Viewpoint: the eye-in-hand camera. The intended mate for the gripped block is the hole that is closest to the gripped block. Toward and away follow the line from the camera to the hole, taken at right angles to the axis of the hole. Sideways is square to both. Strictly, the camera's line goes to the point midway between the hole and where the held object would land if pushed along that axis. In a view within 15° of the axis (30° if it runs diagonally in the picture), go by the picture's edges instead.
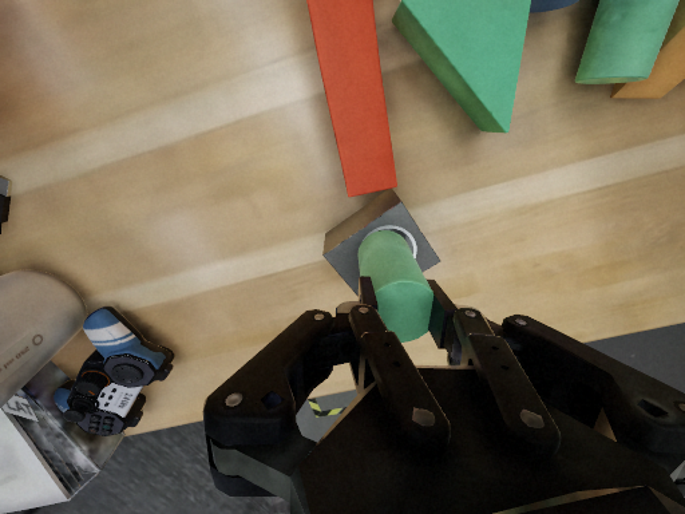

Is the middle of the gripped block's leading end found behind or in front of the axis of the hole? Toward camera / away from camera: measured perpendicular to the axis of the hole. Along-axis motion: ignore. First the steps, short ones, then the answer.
Leading end at (383, 253), hole at (387, 252)
Gap along the axis ≈ 3.5 mm
Pushed straight in, it lands at (382, 251)
Its miss has a component of 2.3 px toward the viewer
Scale that way ≈ 1.19 px/mm
Offset = 2.3 / 1.19 = 1.9 mm
So: In front
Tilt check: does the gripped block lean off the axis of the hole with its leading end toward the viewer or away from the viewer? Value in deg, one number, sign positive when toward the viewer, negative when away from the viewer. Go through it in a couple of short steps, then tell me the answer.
If it were straight, the gripped block would be seen about 26° from end-on
It's seen about 26° from end-on
Its rear end leans 26 - 26 = 0°
So: 0
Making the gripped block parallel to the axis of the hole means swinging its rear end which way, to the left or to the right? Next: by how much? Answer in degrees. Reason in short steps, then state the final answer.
Leading end at (383, 253)
50 mm back along its center line: (393, 289)
If it were straight, that would be at (394, 289)
The difference has a component of 0.5 px to the left
At about 1.7 px/mm, that's 0.5 / 1.7 = 0.3 mm
Its rear end leans asin(0.3 / 50) = 0° that way
So: 0°
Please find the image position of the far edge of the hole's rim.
(394, 273)
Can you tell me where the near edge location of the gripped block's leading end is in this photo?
(375, 231)
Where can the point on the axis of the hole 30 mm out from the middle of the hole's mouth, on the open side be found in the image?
(394, 271)
